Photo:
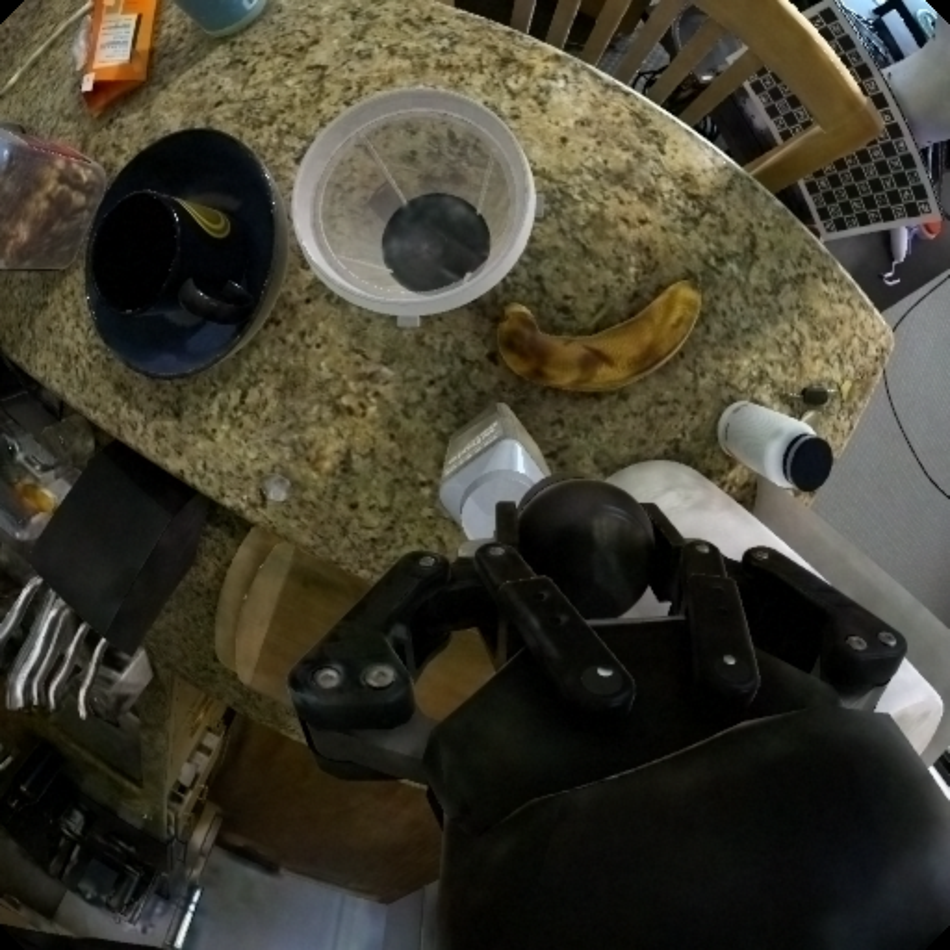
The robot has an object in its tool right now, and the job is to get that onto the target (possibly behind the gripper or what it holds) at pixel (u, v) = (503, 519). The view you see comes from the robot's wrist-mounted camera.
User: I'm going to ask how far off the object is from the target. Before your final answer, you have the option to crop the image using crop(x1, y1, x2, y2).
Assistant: crop(440, 360, 750, 670)
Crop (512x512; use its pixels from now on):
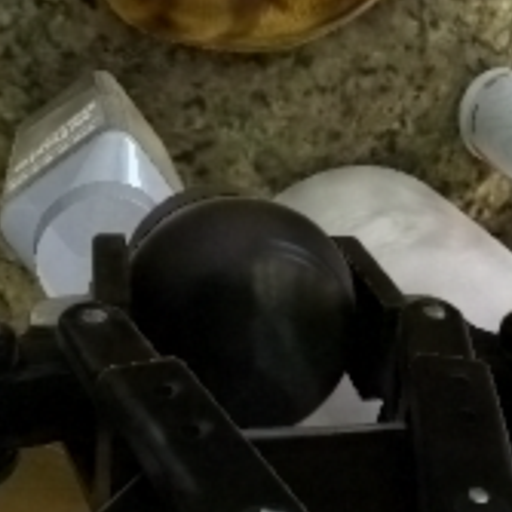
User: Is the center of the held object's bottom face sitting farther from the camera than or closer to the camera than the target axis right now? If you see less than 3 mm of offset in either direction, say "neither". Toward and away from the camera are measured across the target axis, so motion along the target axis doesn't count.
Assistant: Closer
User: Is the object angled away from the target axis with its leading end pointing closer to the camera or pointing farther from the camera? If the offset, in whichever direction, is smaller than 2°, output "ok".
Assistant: Farther
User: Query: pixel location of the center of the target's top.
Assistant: (105, 263)
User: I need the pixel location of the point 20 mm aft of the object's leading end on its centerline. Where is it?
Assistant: (230, 307)
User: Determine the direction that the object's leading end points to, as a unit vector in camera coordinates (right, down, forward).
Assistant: [0.03, -0.22, 0.97]
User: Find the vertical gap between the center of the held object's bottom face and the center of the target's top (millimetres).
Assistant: 36.9
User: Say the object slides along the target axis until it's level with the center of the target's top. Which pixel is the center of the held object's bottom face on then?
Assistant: (190, 222)
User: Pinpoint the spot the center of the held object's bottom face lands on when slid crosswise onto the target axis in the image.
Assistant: (113, 325)
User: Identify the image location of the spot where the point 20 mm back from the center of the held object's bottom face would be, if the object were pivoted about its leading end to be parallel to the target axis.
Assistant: (232, 316)
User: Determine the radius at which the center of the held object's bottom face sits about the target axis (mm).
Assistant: 27.8
